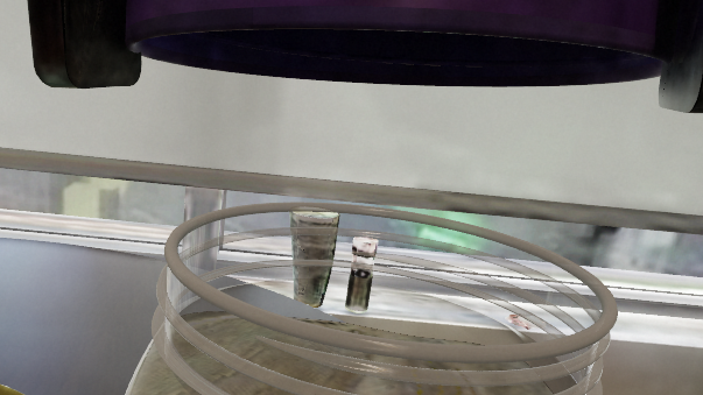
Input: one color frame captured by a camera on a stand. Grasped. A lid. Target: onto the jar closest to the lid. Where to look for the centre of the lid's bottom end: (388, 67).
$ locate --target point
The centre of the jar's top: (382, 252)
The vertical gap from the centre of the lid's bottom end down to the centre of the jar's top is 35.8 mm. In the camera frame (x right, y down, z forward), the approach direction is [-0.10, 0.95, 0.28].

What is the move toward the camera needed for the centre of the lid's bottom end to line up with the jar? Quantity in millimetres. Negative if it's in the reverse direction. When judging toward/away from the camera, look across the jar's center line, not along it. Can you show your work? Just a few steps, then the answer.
Bottom at (388, 67), jar at (382, 252)
Gap along the axis ≈ 35.8 mm
Pushed straight on, it lands at (364, 252)
Its miss has a component of 1.8 px toward the camera
Scale that way ≈ 1.36 px/mm
Offset = 1.8 / 1.36 = 1.3 mm
Answer: -1.3

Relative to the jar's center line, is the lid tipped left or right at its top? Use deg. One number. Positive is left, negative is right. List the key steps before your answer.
Bottom at (388, 67)
10 mm back along its center line: (392, 10)
If it were straight, that would be at (395, 10)
The difference has a component of 3.4 px left
At about 5.54 px/mm, that's 3.4 / 5.54 = 0.6 mm
Its top leans asin(0.6 / 10) = 3° that way, so its bottom points right
Answer: 3

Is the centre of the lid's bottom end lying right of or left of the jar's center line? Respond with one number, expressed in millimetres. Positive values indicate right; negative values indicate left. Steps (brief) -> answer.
Bottom at (388, 67), jar at (382, 252)
Gap along the axis ≈ 35.8 mm
Pushed straight on, it lands at (364, 252)
Its miss has a component of 18.8 px left
Scale that way ≈ 4.99 px/mm
Offset = 18.8 / 4.99 = 3.8 mm
Answer: -3.8

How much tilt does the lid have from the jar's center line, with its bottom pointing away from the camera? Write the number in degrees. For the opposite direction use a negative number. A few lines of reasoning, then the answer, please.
If it were straight, the lid would be seen about 90° from end-on
It's seen about 95° from end-on
Its top leans 95 - 90 = 5° away from the camera, so its bottom points toward the camera
Answer: -5
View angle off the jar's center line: 74°
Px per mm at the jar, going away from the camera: 1.4
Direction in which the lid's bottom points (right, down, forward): [-0.05, 0.98, 0.19]
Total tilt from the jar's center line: 6°
